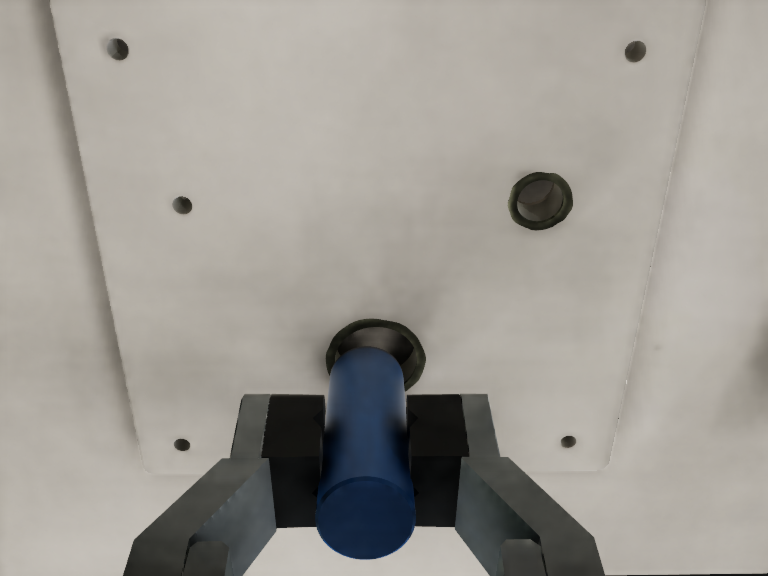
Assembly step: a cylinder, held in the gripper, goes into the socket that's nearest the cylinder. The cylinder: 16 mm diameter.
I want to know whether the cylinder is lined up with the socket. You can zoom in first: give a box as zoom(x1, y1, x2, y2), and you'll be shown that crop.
zoom(180, 156, 600, 576)
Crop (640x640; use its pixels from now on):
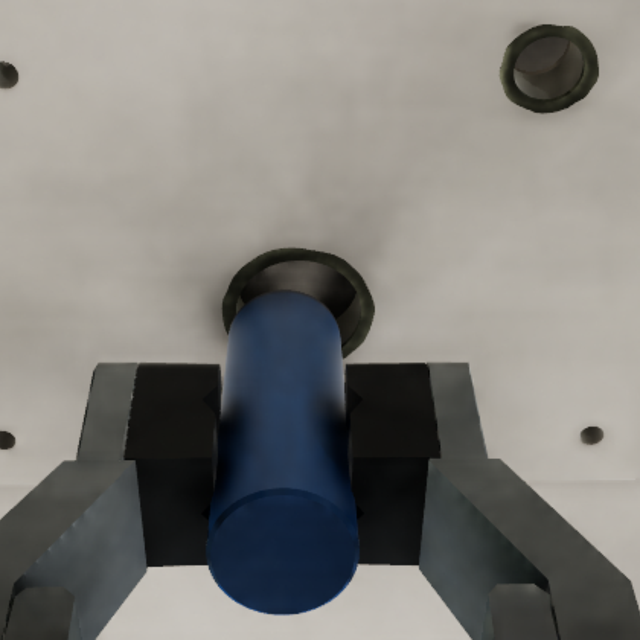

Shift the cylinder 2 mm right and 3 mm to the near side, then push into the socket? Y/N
No. Tilt the cylinder's tail end 9.9 degrees to the far side, pivoting on its leading end. Then make that move, and push it straight in.

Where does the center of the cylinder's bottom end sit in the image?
[284, 339]

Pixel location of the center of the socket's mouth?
[298, 312]

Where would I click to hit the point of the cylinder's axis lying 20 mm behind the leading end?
[284, 411]

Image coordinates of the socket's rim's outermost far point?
[299, 362]

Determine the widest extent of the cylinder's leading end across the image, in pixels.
112

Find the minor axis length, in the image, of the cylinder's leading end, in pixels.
99

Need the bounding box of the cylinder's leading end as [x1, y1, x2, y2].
[228, 288, 340, 388]

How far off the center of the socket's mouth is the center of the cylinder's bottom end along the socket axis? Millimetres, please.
2 mm

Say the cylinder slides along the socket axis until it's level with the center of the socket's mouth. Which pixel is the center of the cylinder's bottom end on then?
[284, 331]

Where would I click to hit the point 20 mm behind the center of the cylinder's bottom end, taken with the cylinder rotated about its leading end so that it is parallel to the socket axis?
[284, 433]

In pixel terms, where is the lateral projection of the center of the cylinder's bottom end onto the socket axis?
[298, 320]

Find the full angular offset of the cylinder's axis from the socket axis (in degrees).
9.9
